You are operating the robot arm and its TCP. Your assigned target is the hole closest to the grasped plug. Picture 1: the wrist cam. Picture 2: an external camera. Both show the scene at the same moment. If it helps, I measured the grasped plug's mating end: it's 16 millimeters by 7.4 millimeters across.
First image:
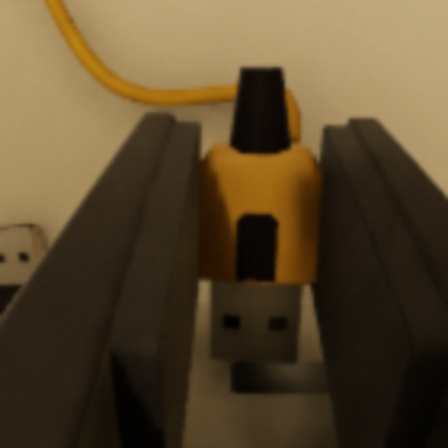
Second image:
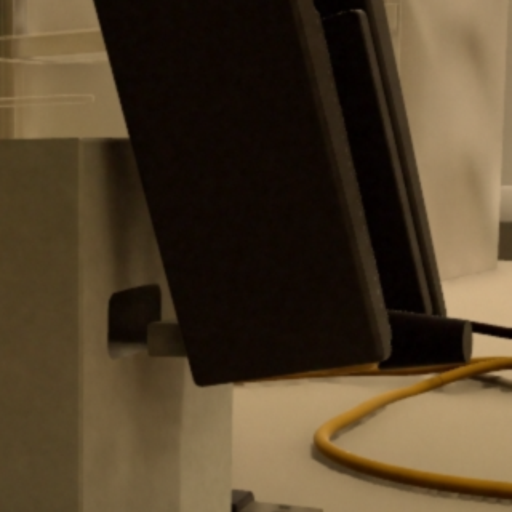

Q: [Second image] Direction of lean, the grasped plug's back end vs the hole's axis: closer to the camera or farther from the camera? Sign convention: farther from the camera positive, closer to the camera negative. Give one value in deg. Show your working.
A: Leading end at x=165, y=336
30 mm back along its center line: x=390, y=340
If it were straight, that would be at x=392, y=351
The difference has a component of 2.2 px closer to the camera
At about 1.93 px/mm, that's 2.2 / 1.93 = 1.1 mm
Its back end leans asin(1.1 / 30) = 2° that way, so its leading end points farther from the camera
Answer: -2

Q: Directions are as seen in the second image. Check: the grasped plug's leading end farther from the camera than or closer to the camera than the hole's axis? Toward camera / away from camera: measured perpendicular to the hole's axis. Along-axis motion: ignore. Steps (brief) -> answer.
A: The second image: leading end at x=165, y=336, hole at x=135, y=320
The first image: leading end at x=254, y=354, hole at x=292, y=376
Let g be the gap along the axis, d the offset away from the second image's camera, and s the offset downward in the second image
s ≈ 1.9 mm
In the second image it looks 4.2 mm out along the axis: 0.92 g + 0.4 d = 4.2
In the first image it looks -5.4 mm across the axis (right is positive): -0.99 d + 0.1 s = -5.4
Solving: g = 2.1 mm, d = 5.6 mm
Answer: farther

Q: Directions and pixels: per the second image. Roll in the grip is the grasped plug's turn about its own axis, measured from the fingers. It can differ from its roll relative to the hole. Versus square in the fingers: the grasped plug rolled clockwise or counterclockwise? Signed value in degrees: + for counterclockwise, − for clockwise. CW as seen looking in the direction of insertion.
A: -6

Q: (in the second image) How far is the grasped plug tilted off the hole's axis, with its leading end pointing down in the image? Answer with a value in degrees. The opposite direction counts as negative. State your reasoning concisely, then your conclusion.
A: Leading end at x=165, y=336
30 mm back along its center line: x=390, y=340
If it were straight, that would be at x=392, y=351
The difference has a component of 11.3 px up in the image
At about 8.03 px/mm, that's 11.3 / 8.03 = 1.4 mm
Its back end leans asin(1.4 / 30) = 3° that way, so its leading end points down in the image
Answer: 3
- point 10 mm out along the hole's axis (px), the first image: x=294, y=311
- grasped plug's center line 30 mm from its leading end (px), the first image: x=260, y=140
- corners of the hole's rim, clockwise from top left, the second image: x=107, y=293, x=161, y=281, x=160, y=345, x=107, y=362
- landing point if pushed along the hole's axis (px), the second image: x=150, y=335
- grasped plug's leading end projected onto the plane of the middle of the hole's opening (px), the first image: x=254, y=367
